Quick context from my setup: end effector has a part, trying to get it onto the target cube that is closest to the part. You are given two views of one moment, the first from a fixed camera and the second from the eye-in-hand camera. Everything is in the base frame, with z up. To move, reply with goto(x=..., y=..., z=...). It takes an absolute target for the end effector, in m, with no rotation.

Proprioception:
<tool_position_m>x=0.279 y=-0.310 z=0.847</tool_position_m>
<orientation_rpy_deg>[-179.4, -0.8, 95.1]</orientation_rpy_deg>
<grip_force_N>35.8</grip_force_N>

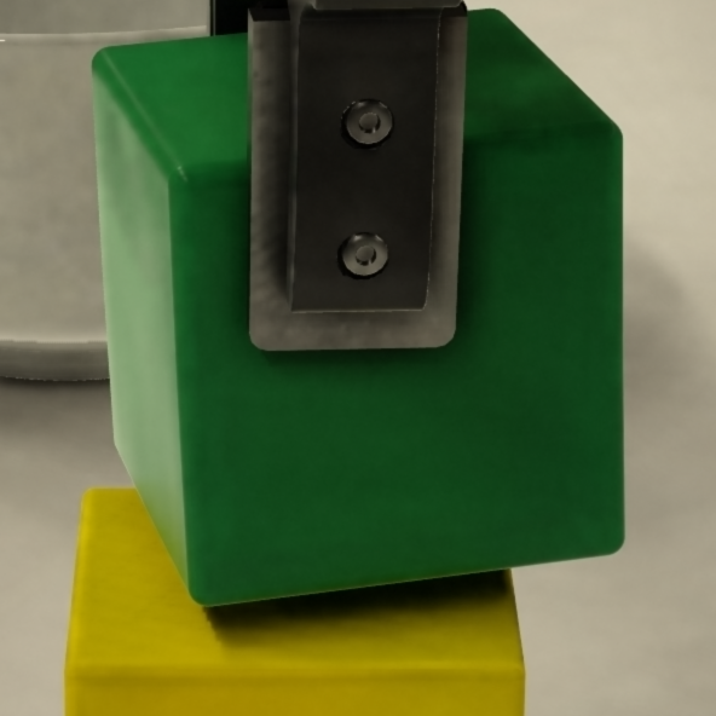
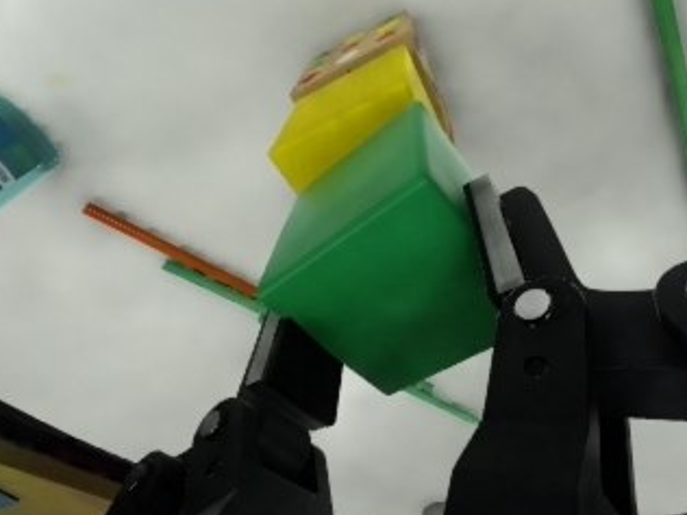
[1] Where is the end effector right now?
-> x=0.279 y=-0.310 z=0.847
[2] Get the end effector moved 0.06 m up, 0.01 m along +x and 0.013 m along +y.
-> goto(x=0.289, y=-0.297, z=0.907)
